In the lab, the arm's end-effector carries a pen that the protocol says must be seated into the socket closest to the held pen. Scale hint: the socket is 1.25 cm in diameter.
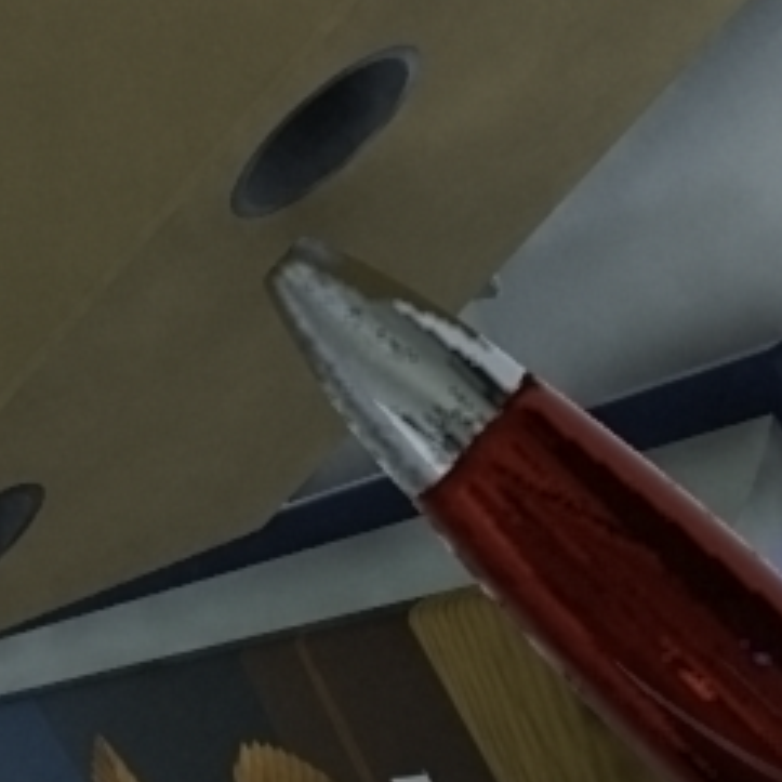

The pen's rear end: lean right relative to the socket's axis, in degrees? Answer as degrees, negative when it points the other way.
6
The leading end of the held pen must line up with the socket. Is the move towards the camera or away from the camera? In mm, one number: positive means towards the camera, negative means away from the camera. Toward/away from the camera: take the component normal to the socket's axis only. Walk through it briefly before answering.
Leading end at (281,257), socket at (328,132)
Gap along the axis ≈ 3.7 mm
Pushed straight in, it lands at (243,212)
Its miss has a component of 3.8 px away from the camera
Scale that way ≈ 5.3 px/mm
Offset = 3.8 / 5.3 = 0.7 mm
So: 0.7
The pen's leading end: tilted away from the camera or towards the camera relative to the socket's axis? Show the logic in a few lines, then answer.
If it were straight, the pen would be seen about 73° from end-on
It's seen about 89° from end-on
Its rear end leans 89 - 73 = 16° away from the camera, so its leading end points towards the camera
So: Towards
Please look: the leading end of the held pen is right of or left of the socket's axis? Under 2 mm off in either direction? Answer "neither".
Left
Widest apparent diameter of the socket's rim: 211 px
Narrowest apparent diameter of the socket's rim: 66 px
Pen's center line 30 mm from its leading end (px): (656,611)
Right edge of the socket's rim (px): (407,63)
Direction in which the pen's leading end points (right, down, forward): [-0.73, -0.68, 0.05]
